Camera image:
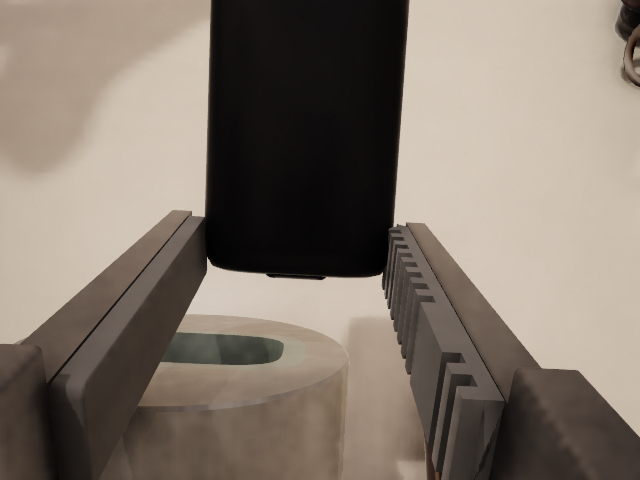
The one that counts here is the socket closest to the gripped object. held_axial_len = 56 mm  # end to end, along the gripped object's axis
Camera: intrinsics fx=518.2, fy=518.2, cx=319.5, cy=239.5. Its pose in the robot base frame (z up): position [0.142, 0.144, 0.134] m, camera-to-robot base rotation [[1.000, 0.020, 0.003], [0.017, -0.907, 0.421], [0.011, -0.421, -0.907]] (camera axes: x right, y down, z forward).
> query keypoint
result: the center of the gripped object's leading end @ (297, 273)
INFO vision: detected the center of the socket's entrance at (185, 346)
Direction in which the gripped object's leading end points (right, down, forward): [-0.05, 0.99, 0.12]
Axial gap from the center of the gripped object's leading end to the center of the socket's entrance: 15.6 mm
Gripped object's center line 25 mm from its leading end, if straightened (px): (303, 146)
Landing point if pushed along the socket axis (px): (293, 351)
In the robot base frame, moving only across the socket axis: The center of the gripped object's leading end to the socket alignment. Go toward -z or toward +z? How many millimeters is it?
0.5 mm +z
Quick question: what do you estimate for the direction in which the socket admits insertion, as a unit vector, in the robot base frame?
[-0.03, -0.88, -0.47]
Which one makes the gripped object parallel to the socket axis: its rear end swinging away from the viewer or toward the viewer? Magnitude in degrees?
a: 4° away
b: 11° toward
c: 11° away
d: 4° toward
a
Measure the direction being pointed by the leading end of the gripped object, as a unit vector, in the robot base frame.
[-0.03, -0.85, -0.52]
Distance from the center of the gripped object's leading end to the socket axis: 21.5 mm
